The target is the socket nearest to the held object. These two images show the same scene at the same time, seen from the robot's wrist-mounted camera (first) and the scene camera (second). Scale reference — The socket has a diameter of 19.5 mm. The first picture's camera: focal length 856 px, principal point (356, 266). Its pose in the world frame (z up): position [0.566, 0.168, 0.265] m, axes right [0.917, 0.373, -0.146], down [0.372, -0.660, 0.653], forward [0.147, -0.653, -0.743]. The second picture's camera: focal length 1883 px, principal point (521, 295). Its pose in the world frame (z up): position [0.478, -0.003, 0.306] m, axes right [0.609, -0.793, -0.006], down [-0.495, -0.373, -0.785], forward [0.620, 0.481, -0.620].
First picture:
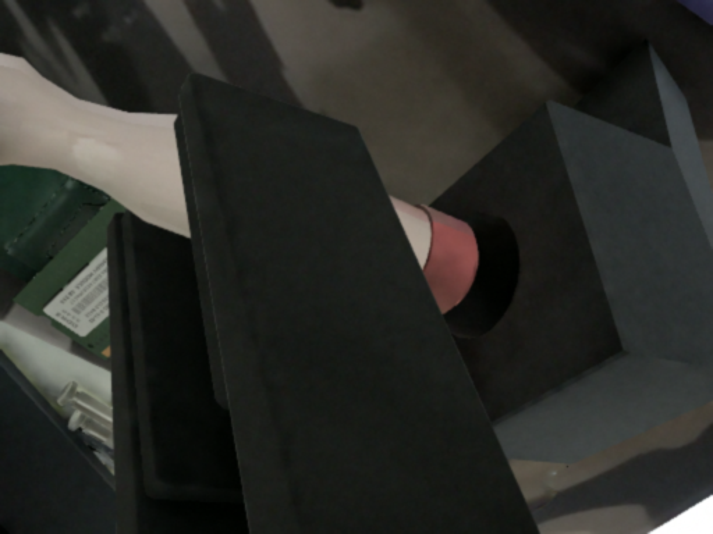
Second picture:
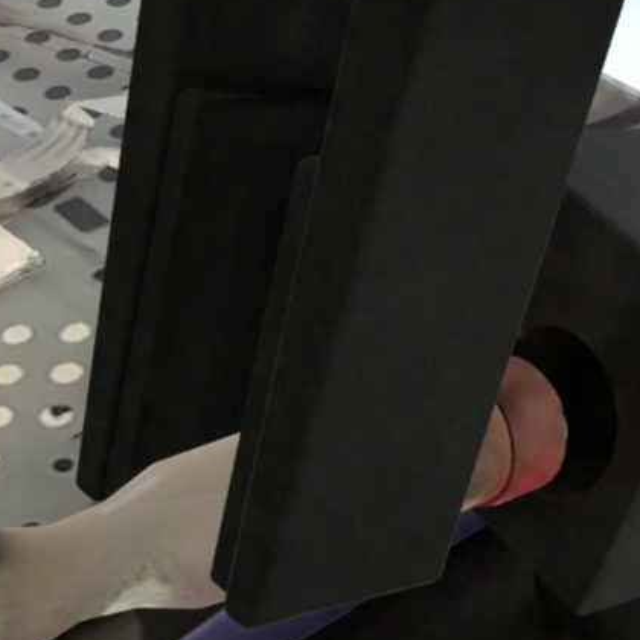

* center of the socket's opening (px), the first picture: (473, 274)
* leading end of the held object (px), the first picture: (452, 270)
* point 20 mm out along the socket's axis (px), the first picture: (364, 248)
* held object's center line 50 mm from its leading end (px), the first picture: (127, 155)
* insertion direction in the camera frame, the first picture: [0.83, 0.18, 0.53]
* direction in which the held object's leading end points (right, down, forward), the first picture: [0.85, 0.28, 0.45]
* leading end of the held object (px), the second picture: (526, 418)
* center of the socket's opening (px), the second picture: (548, 412)
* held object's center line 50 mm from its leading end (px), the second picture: (136, 549)
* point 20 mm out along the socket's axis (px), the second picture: (418, 437)
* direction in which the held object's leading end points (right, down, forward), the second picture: [0.71, -0.19, 0.68]
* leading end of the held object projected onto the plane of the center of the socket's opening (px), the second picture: (550, 414)
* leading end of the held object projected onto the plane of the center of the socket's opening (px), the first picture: (472, 275)
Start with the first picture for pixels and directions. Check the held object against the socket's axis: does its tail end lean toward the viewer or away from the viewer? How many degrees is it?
away, 5.0 degrees
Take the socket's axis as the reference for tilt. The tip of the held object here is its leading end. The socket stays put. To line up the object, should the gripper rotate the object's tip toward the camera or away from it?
Rotate the tip 5.0° away from the camera.
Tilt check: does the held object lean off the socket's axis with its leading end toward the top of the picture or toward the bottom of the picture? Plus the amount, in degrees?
down, 5.5 degrees
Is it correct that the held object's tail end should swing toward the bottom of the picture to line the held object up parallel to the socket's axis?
yes
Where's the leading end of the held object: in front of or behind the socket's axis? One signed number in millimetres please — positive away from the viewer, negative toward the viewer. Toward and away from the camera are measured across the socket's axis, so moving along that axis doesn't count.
0.2
